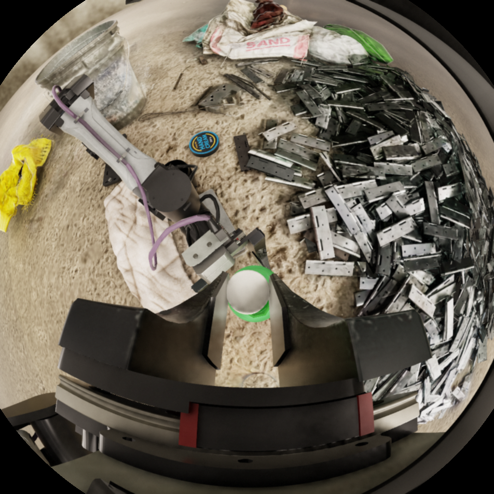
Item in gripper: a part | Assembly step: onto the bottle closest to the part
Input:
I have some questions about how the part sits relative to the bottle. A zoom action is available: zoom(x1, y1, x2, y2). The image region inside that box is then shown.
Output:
zoom(200, 250, 300, 350)
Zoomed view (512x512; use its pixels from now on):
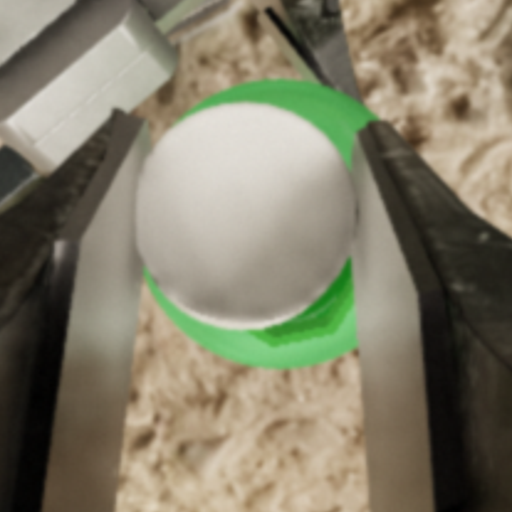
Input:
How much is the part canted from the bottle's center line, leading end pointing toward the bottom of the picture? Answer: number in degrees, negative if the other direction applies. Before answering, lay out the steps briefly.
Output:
Leading end at (242, 228)
10 mm back along its center line: (244, 216)
If it were straight, that would be at (240, 232)
The difference has a component of 16.8 px toward the top of the picture
At about 7.31 px/mm, that's 16.8 / 7.31 = 2.3 mm
Its rear end leans asin(2.3 / 10) = 13° that way, so its leading end points toward the bottom of the picture
=> +13
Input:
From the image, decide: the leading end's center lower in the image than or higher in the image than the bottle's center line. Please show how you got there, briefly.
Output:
Leading end at (242, 228), bottle at (287, 267)
Gap along the axis ≈ 5.1 mm
Pushed straight on, it lands at (243, 225)
Its miss has a component of 41.4 px toward the top of the picture
Scale that way ≈ 6.59 px/mm
Offset = 41.4 / 6.59 = 6.3 mm
=> higher
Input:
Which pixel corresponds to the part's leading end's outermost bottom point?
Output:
(243, 330)
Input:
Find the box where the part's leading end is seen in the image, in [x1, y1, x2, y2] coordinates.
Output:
[139, 129, 344, 329]
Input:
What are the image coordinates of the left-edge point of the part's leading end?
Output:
(138, 226)
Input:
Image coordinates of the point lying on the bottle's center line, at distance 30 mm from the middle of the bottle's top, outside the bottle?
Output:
(290, 292)
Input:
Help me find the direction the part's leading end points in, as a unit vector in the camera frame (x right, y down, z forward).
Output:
[-0.02, 0.39, 0.92]
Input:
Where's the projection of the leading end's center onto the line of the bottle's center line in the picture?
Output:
(287, 270)
